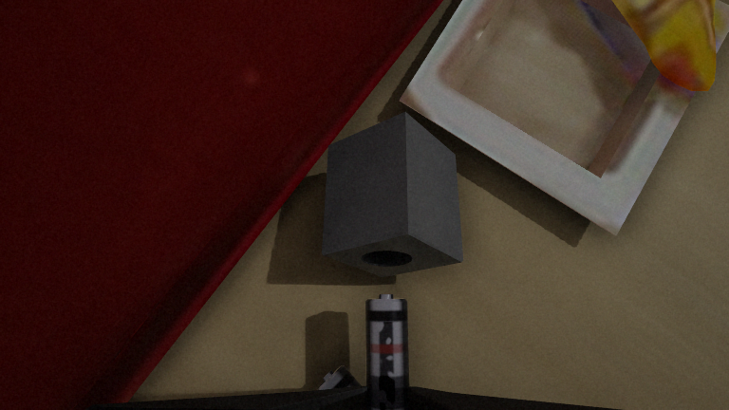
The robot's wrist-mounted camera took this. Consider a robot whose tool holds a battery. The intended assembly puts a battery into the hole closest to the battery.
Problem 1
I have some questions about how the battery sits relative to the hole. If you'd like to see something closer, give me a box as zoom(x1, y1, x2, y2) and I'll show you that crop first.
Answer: zoom(250, 170, 490, 410)
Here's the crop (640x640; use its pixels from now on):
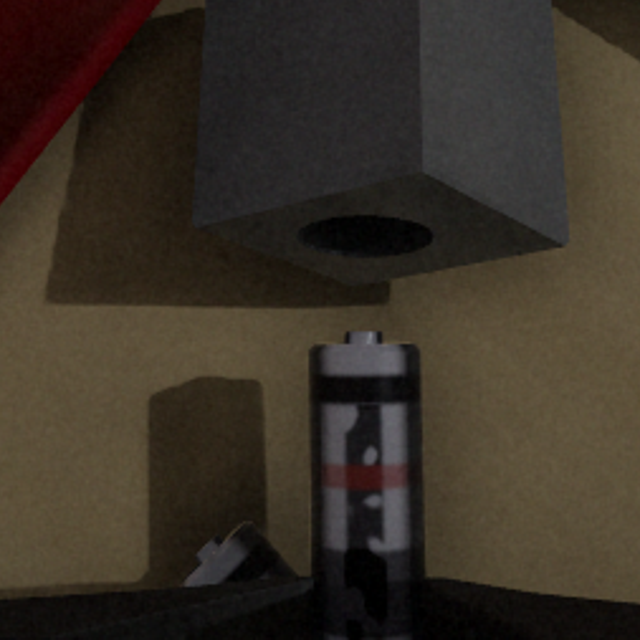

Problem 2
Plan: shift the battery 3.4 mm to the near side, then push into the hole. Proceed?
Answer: Not yet. Tilt the battery's tail end 15° to the near side, pivoting on its leading end. Then make that move, and slide it straight in.
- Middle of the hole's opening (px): (365, 237)
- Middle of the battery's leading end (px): (363, 331)
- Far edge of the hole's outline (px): (365, 257)
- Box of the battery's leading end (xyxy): [308, 329, 419, 333]
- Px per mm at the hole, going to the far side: 3.3
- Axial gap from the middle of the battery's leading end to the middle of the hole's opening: 7.9 mm
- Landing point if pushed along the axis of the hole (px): (363, 248)
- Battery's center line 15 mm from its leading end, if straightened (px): (364, 505)
